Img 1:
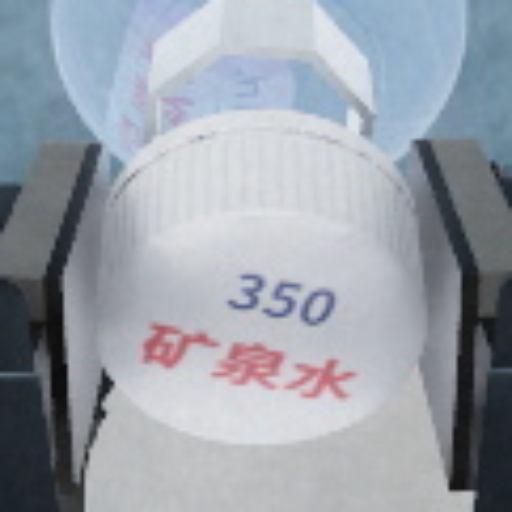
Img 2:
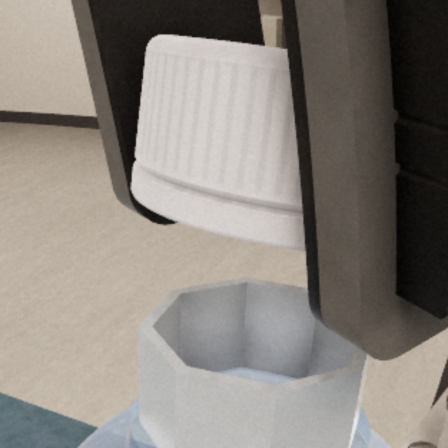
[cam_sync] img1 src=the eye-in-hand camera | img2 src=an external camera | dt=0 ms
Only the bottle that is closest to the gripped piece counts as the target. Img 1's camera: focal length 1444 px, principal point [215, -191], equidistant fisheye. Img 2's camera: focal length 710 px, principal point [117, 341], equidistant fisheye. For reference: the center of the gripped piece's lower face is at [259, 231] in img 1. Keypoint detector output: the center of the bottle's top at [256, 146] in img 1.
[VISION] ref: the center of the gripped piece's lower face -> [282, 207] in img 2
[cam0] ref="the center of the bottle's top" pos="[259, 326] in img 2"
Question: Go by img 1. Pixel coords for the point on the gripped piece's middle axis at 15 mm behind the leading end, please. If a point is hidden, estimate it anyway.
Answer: [261, 331]
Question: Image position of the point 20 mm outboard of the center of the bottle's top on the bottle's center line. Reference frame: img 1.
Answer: [254, 246]
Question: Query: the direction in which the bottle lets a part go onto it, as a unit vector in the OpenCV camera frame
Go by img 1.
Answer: [0.03, -0.30, 0.95]
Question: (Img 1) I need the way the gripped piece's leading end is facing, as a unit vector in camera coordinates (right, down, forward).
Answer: [0.01, -0.42, 0.91]
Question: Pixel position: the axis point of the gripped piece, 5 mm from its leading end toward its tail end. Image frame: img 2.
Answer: [288, 162]
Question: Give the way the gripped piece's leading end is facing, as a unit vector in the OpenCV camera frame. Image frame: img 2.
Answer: [-0.08, 0.90, 0.42]
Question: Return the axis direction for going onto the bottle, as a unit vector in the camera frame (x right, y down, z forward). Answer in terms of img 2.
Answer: [0.02, 0.87, 0.49]
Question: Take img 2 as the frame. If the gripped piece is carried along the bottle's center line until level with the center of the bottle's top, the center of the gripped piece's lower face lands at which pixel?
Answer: [273, 320]
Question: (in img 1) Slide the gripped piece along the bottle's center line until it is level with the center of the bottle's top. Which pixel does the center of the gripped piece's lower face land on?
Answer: [260, 163]
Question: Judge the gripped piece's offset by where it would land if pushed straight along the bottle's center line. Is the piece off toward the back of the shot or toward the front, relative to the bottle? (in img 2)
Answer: Toward the back
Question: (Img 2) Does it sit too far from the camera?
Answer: Yes.
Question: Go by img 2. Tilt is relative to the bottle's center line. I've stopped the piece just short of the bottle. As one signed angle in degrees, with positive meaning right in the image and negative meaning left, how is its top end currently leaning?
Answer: 5°
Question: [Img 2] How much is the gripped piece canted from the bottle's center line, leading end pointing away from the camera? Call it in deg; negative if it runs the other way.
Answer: -5
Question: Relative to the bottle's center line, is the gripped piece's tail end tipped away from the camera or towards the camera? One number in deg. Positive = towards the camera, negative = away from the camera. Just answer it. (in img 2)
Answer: -5
